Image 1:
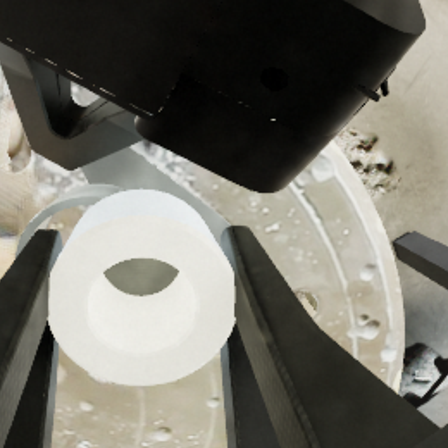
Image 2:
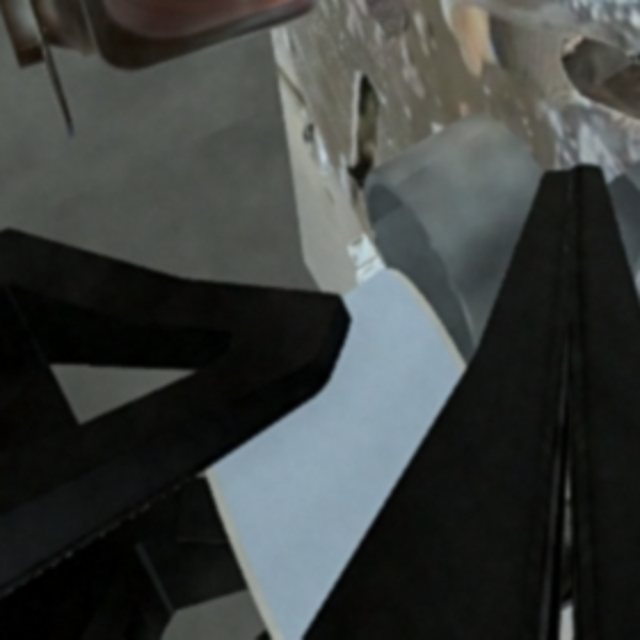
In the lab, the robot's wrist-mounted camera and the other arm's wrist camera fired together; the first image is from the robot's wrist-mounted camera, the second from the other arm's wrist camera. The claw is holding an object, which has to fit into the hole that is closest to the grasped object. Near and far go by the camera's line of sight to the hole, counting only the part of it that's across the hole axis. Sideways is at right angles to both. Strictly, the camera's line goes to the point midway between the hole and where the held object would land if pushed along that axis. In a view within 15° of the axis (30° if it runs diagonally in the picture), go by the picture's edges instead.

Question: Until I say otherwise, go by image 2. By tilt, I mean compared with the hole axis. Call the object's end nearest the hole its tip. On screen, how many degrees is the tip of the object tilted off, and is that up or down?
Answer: 3°, up
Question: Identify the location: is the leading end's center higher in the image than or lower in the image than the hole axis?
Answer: lower
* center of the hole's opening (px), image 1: (91, 273)
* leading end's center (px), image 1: (141, 258)
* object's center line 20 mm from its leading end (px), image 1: (141, 286)
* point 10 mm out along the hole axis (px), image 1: (85, 286)
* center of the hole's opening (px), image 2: (414, 275)
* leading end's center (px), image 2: (437, 353)
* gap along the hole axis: 1.6 mm
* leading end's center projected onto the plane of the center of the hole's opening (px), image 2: (445, 346)
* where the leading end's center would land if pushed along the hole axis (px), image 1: (141, 256)
